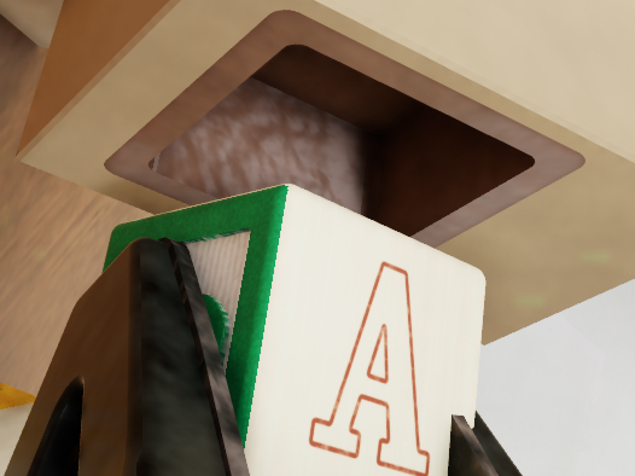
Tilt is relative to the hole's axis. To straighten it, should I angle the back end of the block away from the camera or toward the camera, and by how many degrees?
Toward the camera, 10.6 degrees
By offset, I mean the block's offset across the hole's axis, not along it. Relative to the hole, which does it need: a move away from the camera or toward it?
toward
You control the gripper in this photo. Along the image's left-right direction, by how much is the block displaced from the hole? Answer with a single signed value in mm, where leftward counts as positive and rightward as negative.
+3.0 mm
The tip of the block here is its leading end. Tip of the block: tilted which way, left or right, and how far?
1.6° to the right
